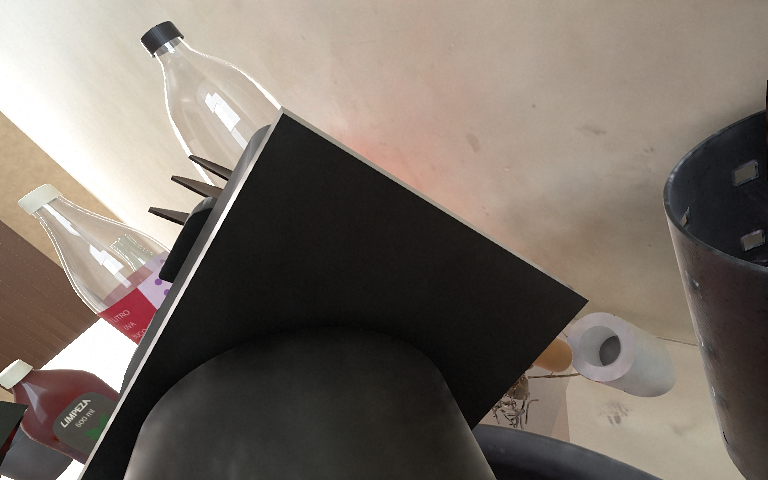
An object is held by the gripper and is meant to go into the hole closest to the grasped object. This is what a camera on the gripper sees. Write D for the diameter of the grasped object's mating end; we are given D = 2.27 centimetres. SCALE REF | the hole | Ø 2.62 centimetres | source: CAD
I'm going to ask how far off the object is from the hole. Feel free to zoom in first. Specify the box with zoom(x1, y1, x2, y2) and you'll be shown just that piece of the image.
zoom(490, 260, 670, 440)
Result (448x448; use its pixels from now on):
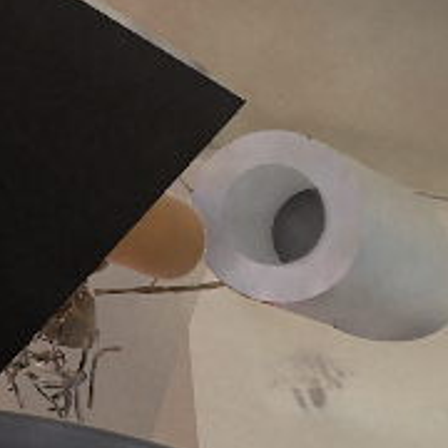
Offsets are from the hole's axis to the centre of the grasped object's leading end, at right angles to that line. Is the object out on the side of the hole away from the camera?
Yes
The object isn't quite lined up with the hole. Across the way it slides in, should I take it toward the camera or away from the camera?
toward
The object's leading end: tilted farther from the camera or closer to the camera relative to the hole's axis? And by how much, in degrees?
2° closer
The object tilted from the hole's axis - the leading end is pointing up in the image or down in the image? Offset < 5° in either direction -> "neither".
neither
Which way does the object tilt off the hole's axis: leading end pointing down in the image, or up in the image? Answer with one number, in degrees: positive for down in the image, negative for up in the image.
2
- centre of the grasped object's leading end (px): x=171, y=240
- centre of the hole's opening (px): x=271, y=213
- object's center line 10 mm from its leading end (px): x=149, y=230
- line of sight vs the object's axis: 34°
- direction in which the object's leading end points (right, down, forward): [0.80, 0.40, 0.45]
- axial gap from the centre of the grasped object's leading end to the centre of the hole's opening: 15 mm
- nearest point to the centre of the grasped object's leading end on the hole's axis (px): x=239, y=200
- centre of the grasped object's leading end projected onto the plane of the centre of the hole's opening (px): x=203, y=252
